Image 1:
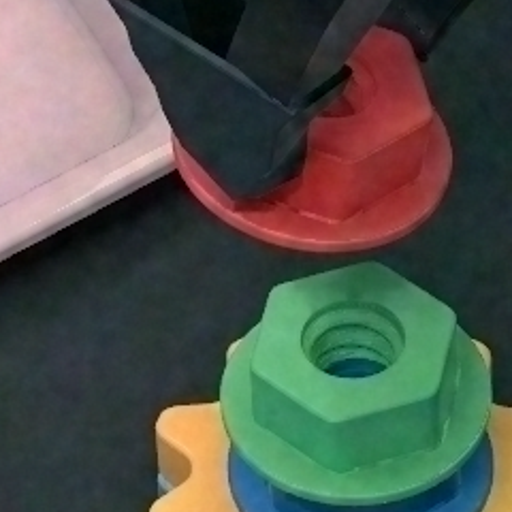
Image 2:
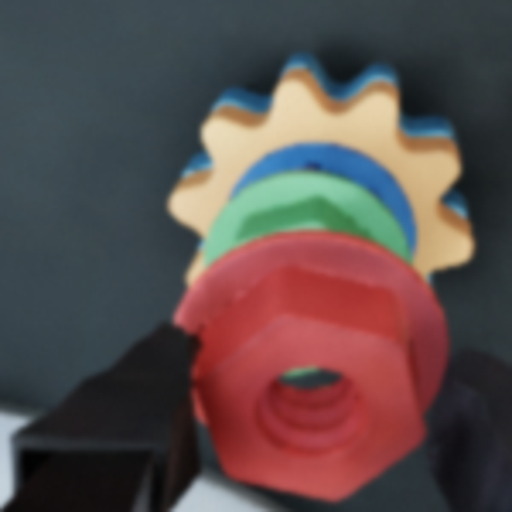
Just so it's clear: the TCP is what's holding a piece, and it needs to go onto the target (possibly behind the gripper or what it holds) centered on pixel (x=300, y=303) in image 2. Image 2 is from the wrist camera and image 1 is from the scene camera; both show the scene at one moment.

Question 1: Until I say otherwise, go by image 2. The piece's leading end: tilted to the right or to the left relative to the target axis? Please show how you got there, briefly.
Leading end at (308, 345)
10 mm back along its center line: (311, 399)
If it were straight, that would be at (301, 389)
The difference has a component of 11.8 px to the right
At about 8.66 px/mm, that's 11.8 / 8.66 = 1.4 mm
Its back end leans asin(1.4 / 10) = 8° that way, so its leading end points to the left
=> left
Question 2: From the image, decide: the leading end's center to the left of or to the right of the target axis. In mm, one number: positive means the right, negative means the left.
+2.2
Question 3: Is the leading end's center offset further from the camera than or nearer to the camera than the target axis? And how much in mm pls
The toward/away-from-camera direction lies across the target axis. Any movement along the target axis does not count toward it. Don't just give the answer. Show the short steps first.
Image 2: leading end at (308, 345), target at (300, 303)
Image 1: leading end at (310, 152), target at (354, 336)
Let g be the gap along the axis, d the offset away from image 2's camera, and s the offset to the right in image 2
s ≈ 2.2 mm
In image 2 it looks 4.9 mm out along the axis: 0.47 g + 0.89 d - 0.01 s = 4.9
In image 1 it looks 22.6 mm out along the axis: 0.65 g - 0.5 d + 0.56 s = 22.6
Solving: g = 26.4 mm, d = -8.4 mm
=> 8.4 mm nearer
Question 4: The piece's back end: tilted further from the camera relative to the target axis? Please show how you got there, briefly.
Leading end at (308, 345)
10 mm back along its center line: (311, 399)
If it were straight, that would be at (301, 389)
The difference has a component of 8.4 px further from the camera
At about 7.55 px/mm, that's 8.4 / 7.55 = 1.1 mm
Its back end leans asin(1.1 / 10) = 6° that way, so its leading end points nearer to the camera
=> yes
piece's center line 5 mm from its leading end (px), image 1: (316, 123)
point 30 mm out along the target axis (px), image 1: (349, 173)
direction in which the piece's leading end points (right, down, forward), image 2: [0.01, -0.40, 0.92]
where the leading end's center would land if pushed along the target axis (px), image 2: (324, 257)
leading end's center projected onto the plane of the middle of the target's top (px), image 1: (315, 294)
